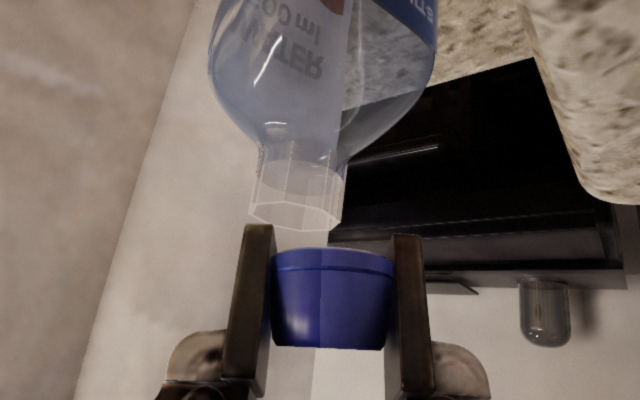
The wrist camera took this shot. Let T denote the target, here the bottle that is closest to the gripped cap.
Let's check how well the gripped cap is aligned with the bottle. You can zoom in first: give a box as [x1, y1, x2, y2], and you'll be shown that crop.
[170, 80, 480, 390]
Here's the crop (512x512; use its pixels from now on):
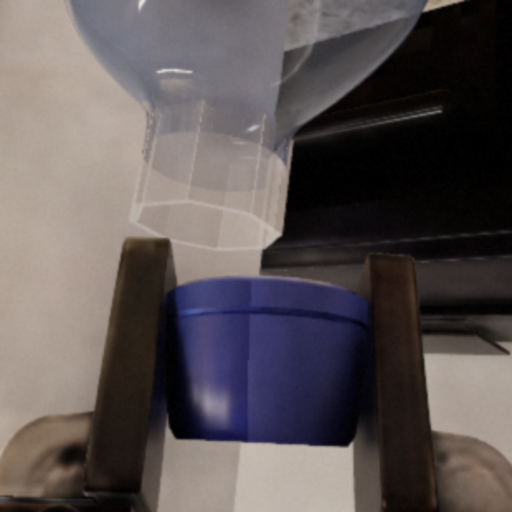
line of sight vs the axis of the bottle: 73°

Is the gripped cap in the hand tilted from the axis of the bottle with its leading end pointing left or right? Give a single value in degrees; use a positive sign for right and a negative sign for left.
-5

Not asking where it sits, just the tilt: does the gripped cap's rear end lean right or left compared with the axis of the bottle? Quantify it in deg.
5° right

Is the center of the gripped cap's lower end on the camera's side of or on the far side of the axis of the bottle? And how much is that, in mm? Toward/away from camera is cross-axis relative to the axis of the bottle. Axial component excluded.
3.5 mm to the camera's side

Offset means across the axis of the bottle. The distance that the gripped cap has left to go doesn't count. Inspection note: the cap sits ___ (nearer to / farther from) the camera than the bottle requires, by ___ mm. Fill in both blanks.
Nearer to, 3.5 mm
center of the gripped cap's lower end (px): [266, 297]
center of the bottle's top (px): [204, 227]
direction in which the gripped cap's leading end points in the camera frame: [0.05, -0.94, 0.34]
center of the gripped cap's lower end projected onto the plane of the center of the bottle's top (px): [274, 231]
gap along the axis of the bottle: 11.0 mm
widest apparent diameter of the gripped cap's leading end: 202 px
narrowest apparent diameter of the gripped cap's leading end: 42 px

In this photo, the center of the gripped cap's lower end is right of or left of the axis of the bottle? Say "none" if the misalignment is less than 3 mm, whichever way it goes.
right

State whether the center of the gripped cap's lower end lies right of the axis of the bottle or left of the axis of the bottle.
right
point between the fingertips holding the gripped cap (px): [266, 276]
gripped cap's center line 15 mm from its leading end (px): [262, 396]
